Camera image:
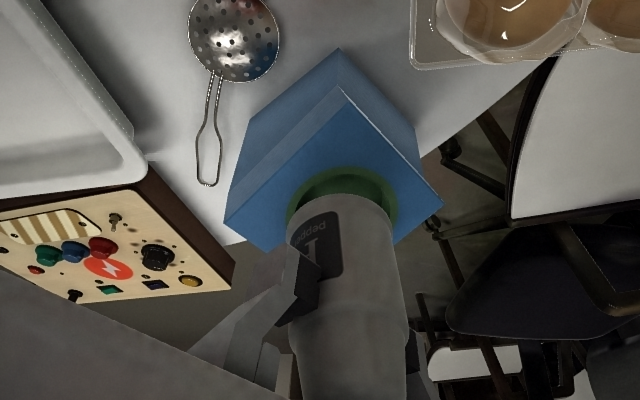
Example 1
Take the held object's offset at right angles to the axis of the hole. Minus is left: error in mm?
-4.1 mm
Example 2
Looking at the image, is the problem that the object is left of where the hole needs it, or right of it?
It's left of it.
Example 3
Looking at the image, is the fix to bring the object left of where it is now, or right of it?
The fix is to bring it right.
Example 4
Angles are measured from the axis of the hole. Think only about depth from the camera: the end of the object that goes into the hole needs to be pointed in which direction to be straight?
Away from the camera
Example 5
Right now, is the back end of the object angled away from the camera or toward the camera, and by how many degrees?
Away from the camera, 4 degrees
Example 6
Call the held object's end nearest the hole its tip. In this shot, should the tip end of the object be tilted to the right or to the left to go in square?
It should be tilted to the left.
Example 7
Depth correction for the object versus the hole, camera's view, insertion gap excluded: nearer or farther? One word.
farther
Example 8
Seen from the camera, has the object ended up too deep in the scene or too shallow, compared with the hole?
Too shallow
